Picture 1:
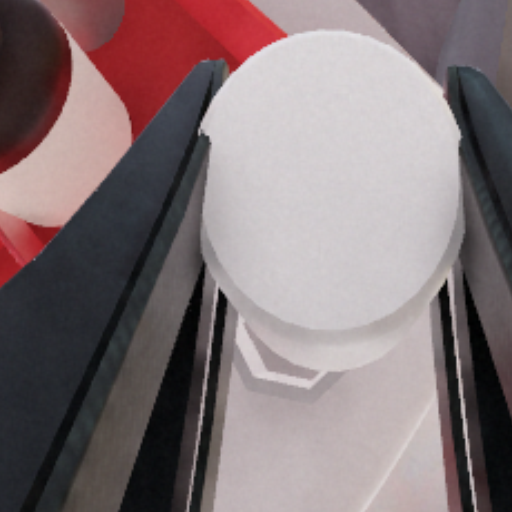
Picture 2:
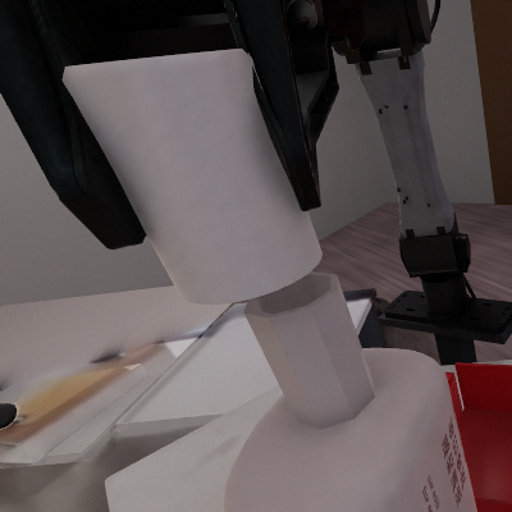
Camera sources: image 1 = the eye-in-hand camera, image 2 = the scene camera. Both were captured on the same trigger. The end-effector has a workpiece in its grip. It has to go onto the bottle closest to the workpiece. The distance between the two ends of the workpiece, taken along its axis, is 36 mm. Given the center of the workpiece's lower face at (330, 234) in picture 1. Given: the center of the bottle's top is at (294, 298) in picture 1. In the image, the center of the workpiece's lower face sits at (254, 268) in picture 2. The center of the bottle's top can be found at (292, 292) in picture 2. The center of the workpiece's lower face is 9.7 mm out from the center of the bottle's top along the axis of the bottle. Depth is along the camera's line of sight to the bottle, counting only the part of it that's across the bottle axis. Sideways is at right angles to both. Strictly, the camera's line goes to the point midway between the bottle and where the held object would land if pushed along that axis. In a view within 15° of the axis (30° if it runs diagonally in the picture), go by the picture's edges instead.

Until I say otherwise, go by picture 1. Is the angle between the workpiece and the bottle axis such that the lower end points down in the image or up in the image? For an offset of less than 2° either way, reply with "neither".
down

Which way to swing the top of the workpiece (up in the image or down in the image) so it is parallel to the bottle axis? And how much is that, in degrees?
3° down

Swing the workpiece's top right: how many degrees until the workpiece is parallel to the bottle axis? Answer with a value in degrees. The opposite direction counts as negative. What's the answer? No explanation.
1

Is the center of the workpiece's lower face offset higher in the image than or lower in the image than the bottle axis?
higher

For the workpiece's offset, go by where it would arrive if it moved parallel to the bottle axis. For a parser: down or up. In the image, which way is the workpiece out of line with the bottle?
up
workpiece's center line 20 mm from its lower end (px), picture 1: (329, 203)
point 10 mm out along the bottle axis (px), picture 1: (292, 294)
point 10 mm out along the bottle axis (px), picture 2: (275, 251)
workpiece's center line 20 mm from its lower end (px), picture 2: (208, 165)
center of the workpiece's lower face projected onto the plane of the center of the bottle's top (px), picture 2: (272, 310)
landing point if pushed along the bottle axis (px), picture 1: (329, 243)

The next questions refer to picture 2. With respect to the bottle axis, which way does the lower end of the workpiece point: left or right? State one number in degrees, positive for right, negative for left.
0
